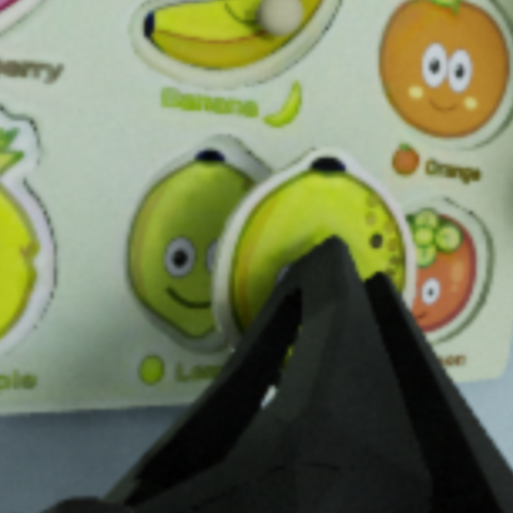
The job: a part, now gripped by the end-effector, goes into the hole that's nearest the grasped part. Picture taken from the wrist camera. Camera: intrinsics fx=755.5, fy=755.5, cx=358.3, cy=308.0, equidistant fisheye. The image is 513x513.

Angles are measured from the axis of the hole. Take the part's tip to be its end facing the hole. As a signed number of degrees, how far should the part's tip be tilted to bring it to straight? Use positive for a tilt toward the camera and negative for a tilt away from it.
+7°
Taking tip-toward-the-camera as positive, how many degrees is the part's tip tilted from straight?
-7 degrees
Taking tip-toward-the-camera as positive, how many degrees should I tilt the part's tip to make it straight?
7 degrees
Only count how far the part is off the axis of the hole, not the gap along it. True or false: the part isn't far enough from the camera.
False
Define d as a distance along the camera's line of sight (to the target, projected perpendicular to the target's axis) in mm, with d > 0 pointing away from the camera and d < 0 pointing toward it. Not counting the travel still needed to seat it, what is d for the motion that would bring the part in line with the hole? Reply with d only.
-9.0
